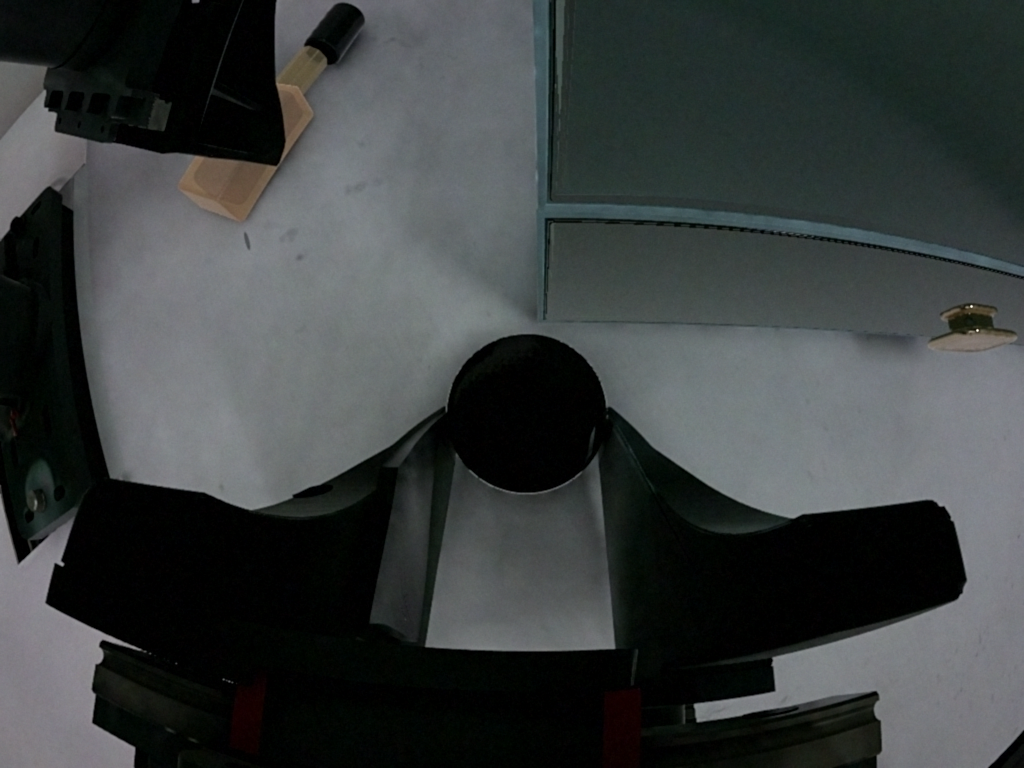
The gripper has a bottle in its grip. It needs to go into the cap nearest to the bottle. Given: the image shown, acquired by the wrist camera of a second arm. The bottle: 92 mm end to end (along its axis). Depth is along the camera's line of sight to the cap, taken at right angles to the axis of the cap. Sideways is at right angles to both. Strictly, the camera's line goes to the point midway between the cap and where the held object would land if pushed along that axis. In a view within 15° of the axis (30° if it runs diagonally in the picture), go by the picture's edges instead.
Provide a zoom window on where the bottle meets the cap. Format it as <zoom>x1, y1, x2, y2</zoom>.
<zoom>270, 20, 370, 120</zoom>
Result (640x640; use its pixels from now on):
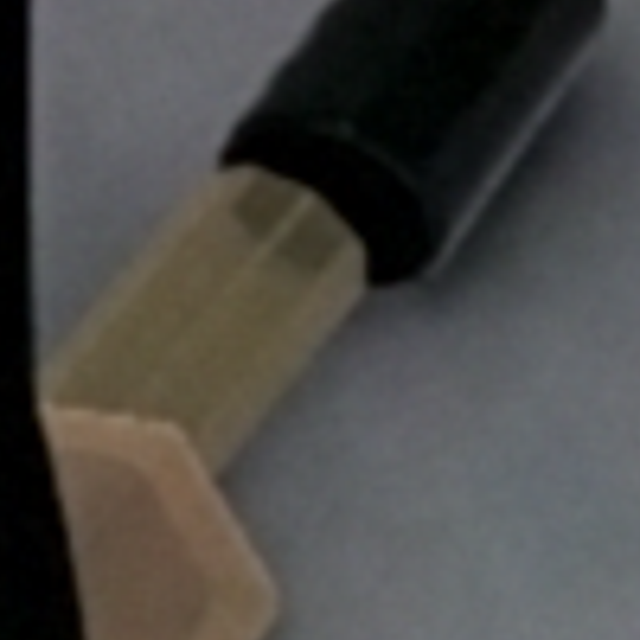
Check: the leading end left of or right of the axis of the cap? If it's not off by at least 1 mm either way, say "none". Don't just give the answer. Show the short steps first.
Leading end at (283, 235), cap at (327, 207)
Gap along the axis ≈ 3.7 mm
Pushed straight in, it lands at (305, 204)
Its miss has a component of 19.7 px left
Scale that way ≈ 11.75 px/mm
Offset = 19.7 / 11.75 = 1.7 mm
=> Left
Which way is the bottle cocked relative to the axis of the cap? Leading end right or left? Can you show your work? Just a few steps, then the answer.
Leading end at (283, 235)
20 mm back along its center line: (137, 411)
If it were straight, that would be at (161, 415)
The difference has a component of 22.2 px left
At about 12.18 px/mm, that's 22.2 / 12.18 = 1.8 mm
Its back end leans asin(1.8 / 20) = 5° that way, so its leading end points right
=> Right
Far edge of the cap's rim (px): (290, 259)
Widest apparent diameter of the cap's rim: 215 px
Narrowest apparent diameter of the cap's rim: 129 px
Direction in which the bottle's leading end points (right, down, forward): [0.41, -0.90, 0.13]
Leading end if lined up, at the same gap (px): (305, 238)
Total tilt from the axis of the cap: 7 degrees
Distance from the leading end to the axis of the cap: 2.0 mm
